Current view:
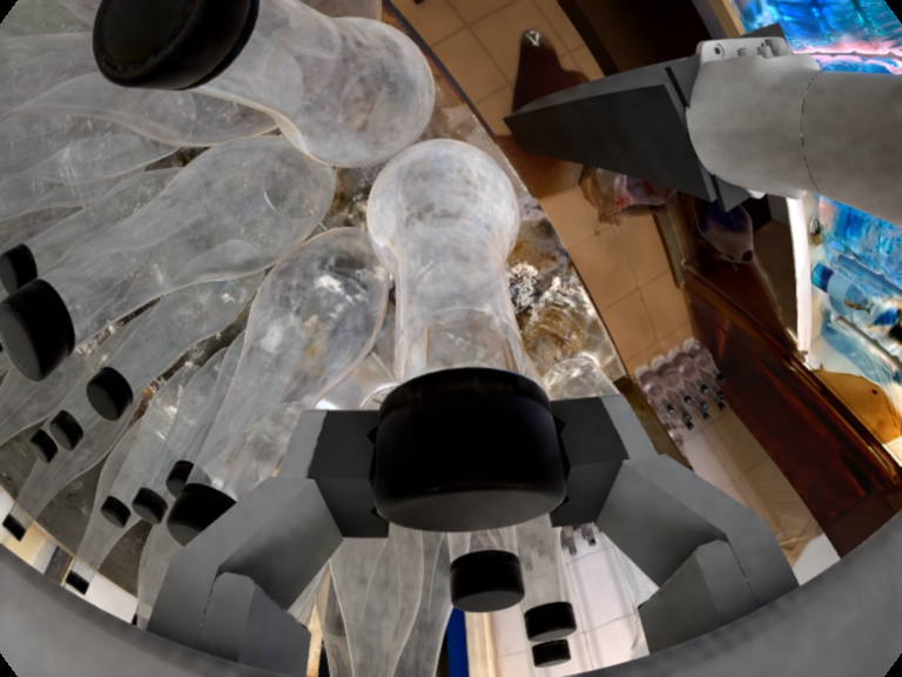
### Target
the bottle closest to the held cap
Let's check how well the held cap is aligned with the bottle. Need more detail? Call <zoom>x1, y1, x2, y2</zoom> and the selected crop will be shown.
<zoom>350, 260, 640, 550</zoom>
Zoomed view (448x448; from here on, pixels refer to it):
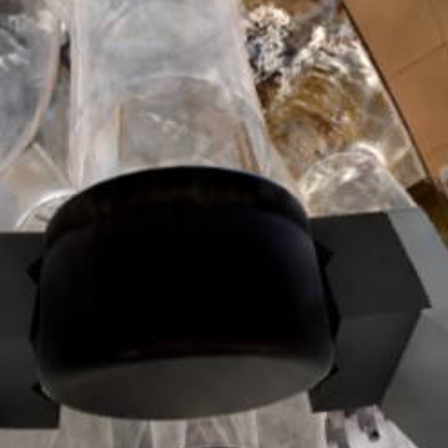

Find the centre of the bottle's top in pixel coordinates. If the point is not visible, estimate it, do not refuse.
x=176, y=225

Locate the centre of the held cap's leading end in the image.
x=176, y=242

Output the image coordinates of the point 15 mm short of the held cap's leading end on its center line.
x=185, y=369

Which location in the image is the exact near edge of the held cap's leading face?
x=166, y=164

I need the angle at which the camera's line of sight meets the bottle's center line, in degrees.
40°

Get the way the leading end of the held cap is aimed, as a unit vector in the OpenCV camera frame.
[-0.04, -0.76, 0.65]

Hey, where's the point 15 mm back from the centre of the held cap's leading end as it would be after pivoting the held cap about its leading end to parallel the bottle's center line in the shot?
x=187, y=346

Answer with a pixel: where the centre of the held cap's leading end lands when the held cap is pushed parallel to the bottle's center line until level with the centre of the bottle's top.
x=173, y=207

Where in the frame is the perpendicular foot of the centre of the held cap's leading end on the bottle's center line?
x=180, y=261

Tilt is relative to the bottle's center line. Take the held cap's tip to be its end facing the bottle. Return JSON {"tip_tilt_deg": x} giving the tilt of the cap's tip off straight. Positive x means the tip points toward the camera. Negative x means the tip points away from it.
{"tip_tilt_deg": 19}

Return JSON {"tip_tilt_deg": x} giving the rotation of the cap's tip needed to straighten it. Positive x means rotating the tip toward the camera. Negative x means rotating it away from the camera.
{"tip_tilt_deg": -19}

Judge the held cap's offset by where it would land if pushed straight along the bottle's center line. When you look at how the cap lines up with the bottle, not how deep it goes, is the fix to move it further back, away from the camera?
Yes

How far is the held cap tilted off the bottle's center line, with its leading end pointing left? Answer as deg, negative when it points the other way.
-2

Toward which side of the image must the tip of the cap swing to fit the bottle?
Left
